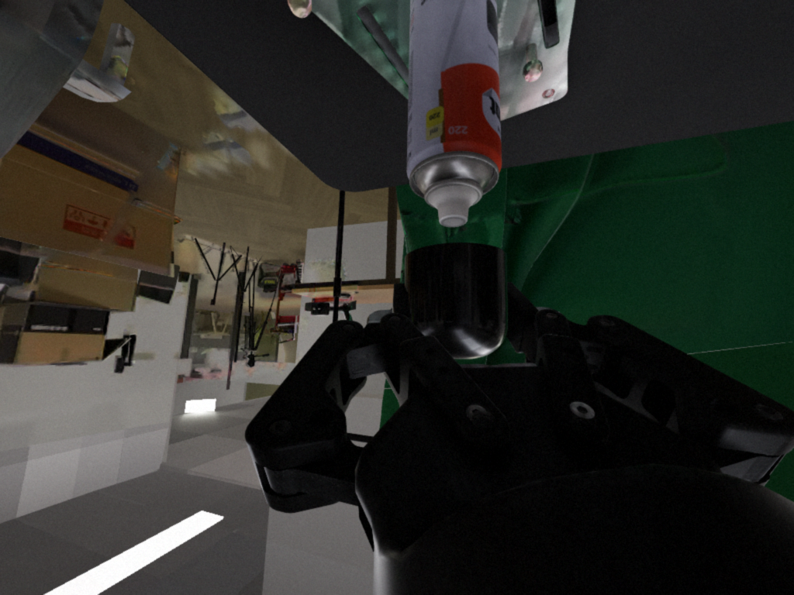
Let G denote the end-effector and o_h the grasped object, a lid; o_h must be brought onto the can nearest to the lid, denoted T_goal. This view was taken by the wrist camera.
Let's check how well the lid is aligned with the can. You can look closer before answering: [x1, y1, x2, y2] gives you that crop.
[370, 180, 550, 360]
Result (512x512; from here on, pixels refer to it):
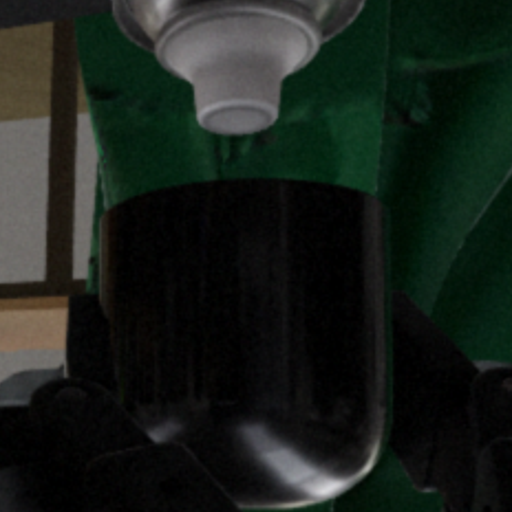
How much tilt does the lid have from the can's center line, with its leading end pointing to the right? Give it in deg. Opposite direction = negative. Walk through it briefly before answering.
Leading end at (240, 223)
50 mm back along its center line: (242, 490)
If it were straight, that would be at (241, 490)
The difference has a component of 1.2 px to the right
At about 5.64 px/mm, that's 1.2 / 5.64 = 0.2 mm
Its tail end leans asin(0.2 / 50) = 0° that way
Answer: 0
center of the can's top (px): (237, 121)
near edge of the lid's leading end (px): (240, 177)
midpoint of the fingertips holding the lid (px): (227, 328)
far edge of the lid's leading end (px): (240, 257)
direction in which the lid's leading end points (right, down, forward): [0.02, -0.99, 0.15]
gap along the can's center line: 21.3 mm
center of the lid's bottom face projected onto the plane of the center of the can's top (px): (239, 117)
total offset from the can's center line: 1.6 mm
